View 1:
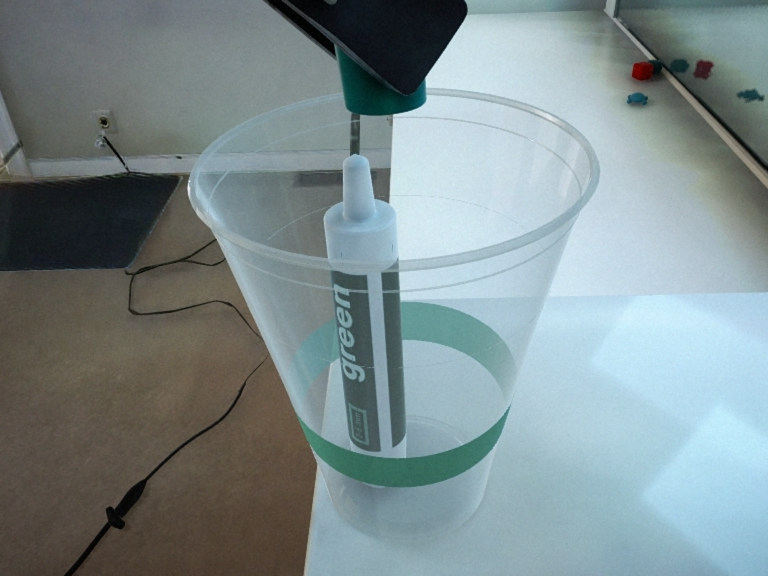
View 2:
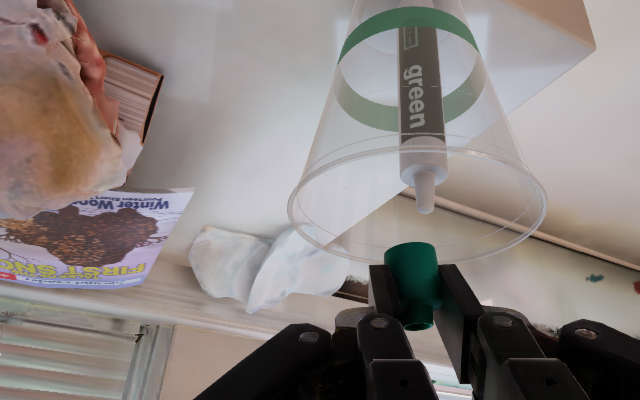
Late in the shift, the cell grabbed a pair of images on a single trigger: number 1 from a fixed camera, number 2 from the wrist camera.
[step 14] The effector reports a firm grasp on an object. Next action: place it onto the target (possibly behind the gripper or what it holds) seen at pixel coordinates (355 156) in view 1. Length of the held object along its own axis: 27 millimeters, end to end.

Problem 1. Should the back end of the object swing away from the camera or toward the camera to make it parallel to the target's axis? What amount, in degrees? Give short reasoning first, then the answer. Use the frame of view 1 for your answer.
Leading end at (385, 104)
10 mm back along its center line: (380, 58)
If it were straight, that would be at (383, 58)
The difference has a component of 0.7 px away from the camera
At about 1.43 px/mm, that's 0.7 / 1.43 = 0.5 mm
Its back end leans asin(0.5 / 10) = 3° that way, so its leading end points toward the camera
So: 3° toward

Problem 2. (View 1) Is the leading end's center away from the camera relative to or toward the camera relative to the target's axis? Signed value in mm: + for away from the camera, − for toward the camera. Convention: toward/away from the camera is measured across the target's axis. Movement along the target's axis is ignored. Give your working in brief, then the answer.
View 1: leading end at (385, 104), target at (355, 156)
View 2: leading end at (409, 251), target at (425, 212)
Let g be the gap along the axis, d the offset away from view 1's camera, and s the offset to the right in view 1
s ≈ 7.6 mm
In view 1 it looks 10.5 mm out along the axis: 0.91 g + 0.41 d - 0.01 s = 10.5
In view 2 it looks -6.5 mm across the axis (right is positive): 0.82 d - 0.57 s = -6.5
Solving: g = 12.8 mm, d = -2.6 mm
So: -2.6
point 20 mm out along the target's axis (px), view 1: (348, 70)
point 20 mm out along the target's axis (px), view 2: (428, 265)
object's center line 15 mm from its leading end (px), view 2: (413, 291)
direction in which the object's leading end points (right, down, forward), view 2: [0.00, -0.86, 0.52]
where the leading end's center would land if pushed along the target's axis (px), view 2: (408, 219)
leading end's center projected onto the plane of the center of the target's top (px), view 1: (388, 158)

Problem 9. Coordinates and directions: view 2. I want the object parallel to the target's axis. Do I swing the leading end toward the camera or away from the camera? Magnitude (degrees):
1° toward

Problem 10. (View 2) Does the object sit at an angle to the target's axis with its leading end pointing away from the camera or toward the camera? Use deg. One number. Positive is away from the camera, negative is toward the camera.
+1
